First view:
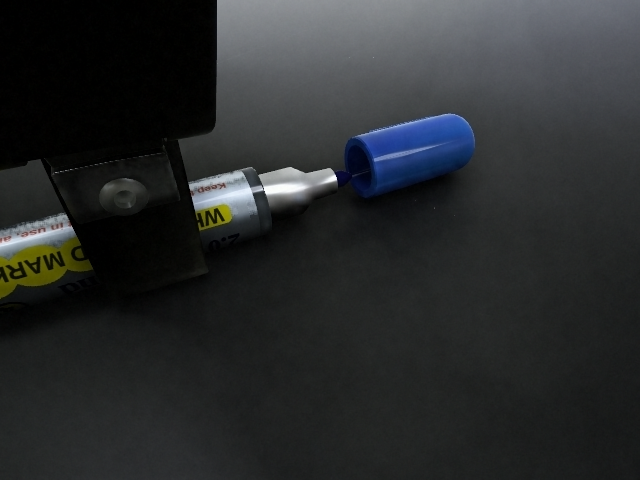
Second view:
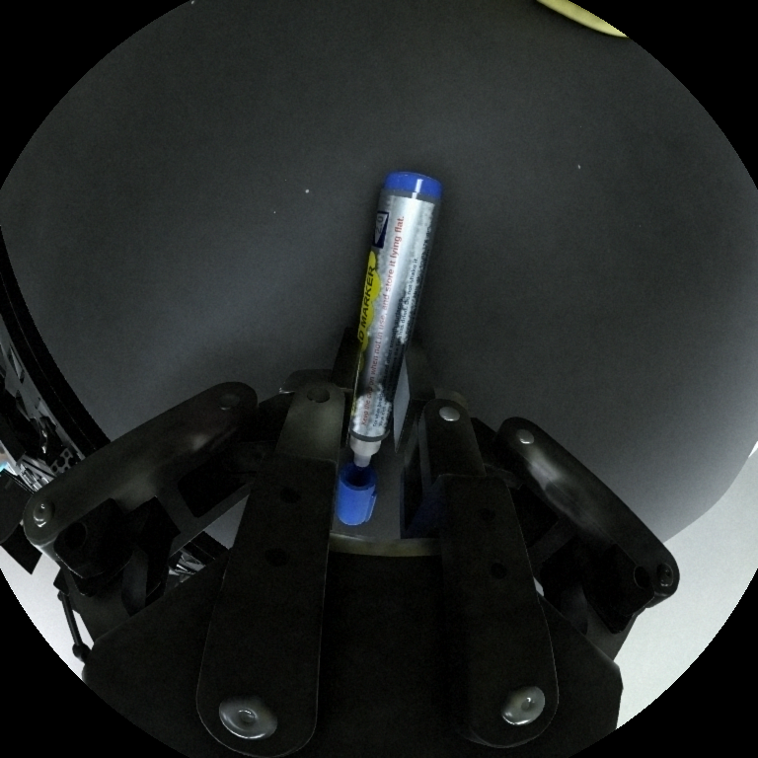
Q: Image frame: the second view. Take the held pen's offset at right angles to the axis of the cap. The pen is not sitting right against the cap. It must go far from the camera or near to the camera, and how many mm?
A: Near to the camera, by 2.0 mm.
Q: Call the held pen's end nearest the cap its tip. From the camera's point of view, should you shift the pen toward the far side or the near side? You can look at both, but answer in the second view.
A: The near side
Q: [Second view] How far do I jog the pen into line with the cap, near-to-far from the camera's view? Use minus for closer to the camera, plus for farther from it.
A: -2.0 mm
